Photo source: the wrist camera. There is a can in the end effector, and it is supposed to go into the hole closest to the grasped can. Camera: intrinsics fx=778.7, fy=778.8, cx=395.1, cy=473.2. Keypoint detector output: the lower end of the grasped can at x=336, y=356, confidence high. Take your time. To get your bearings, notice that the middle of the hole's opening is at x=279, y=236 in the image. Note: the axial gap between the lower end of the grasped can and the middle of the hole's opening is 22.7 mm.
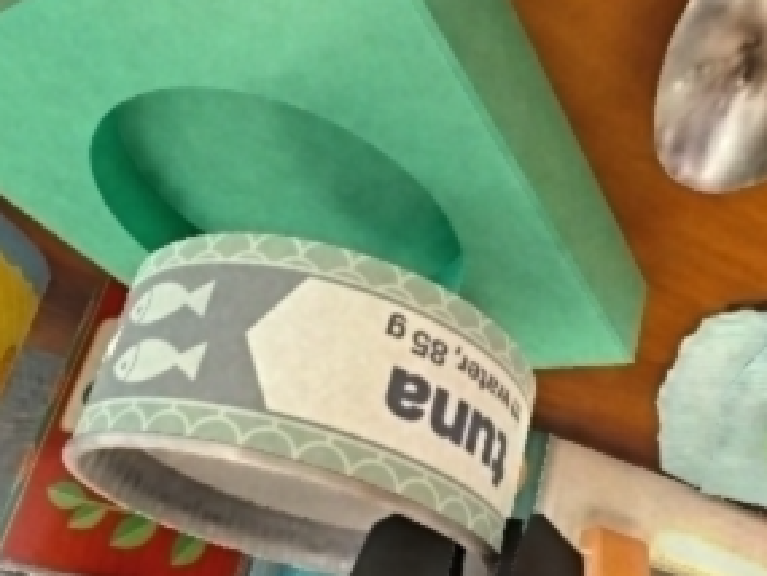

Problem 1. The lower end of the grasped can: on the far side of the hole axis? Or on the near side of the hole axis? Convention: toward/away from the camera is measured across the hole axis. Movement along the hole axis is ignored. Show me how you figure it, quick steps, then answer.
Leading end at x=336, y=356, hole at x=279, y=236
Gap along the axis ≈ 22.7 mm
Pushed straight in, it lands at x=370, y=240
Its miss has a component of 27.5 px to the near side
Scale that way ≈ 3.09 px/mm
Offset = 27.5 / 3.09 = 8.9 mm
Answer: near side

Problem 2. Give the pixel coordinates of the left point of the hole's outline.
x=90, y=167

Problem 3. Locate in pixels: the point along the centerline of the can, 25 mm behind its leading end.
x=294, y=500

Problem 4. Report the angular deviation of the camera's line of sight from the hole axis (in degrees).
59°
